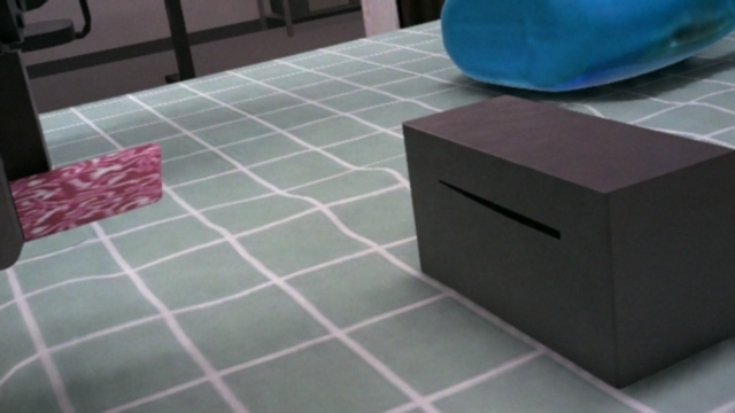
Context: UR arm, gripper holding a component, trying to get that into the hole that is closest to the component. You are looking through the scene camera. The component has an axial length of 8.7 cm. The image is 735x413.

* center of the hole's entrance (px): [493, 207]
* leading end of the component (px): [161, 168]
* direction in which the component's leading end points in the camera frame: [0.95, -0.28, 0.13]
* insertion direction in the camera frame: [0.88, -0.27, 0.38]
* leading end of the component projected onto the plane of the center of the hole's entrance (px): [435, 97]
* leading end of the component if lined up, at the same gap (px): [212, 296]
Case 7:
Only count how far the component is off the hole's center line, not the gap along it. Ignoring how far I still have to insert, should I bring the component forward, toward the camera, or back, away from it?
I should bring it forward.
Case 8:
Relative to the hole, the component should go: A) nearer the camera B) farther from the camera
A
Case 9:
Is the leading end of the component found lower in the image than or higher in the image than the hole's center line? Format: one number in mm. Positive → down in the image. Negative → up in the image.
-33.7
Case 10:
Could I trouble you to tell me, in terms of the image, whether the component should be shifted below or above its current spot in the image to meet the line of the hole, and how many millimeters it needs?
Below, 33.7 mm
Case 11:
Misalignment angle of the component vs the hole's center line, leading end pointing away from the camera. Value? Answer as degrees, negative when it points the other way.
-15
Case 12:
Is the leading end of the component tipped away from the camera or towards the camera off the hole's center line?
towards
